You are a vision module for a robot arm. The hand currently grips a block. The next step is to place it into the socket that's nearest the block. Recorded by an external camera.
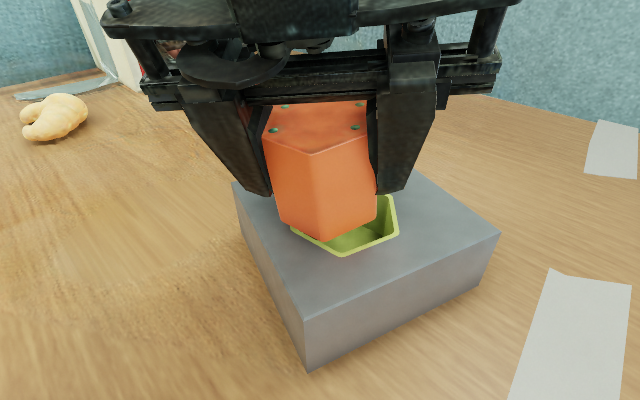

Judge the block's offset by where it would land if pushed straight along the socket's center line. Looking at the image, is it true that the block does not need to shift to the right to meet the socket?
No
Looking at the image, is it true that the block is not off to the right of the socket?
Yes
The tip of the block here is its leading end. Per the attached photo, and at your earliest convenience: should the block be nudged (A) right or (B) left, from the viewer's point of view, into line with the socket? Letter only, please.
A
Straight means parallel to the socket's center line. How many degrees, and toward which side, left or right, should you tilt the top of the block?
5 degrees, right
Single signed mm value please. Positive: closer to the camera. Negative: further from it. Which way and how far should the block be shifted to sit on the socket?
1.8
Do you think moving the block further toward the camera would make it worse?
No
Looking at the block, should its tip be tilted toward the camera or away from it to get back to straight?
toward
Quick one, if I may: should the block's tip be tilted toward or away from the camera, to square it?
Toward
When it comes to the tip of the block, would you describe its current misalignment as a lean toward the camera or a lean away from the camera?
Away
